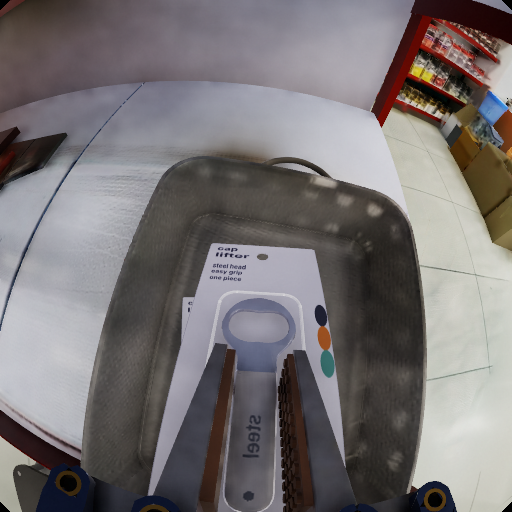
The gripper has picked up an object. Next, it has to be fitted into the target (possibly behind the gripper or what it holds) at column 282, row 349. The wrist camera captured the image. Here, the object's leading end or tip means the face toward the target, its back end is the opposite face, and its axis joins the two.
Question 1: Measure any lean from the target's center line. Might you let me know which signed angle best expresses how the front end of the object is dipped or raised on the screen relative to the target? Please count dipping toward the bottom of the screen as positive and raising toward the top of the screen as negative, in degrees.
+24.7°
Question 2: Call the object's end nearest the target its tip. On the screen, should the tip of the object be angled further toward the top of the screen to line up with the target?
Yes
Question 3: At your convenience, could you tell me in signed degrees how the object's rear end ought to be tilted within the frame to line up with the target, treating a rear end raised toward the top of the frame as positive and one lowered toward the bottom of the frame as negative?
-24.7°
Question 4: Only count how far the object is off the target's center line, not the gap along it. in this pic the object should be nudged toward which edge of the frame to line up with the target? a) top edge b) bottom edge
a
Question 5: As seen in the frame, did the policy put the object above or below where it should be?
Below
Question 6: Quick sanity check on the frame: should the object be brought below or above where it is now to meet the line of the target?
Above
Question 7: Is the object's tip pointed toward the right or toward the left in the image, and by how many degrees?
Toward the right, 3.0°
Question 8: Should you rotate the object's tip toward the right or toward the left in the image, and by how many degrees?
Toward the left, 3.0°
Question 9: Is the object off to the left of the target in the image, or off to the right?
It's off to the left.
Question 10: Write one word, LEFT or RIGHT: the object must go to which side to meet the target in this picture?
RIGHT
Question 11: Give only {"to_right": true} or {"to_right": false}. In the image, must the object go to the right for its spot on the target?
{"to_right": true}
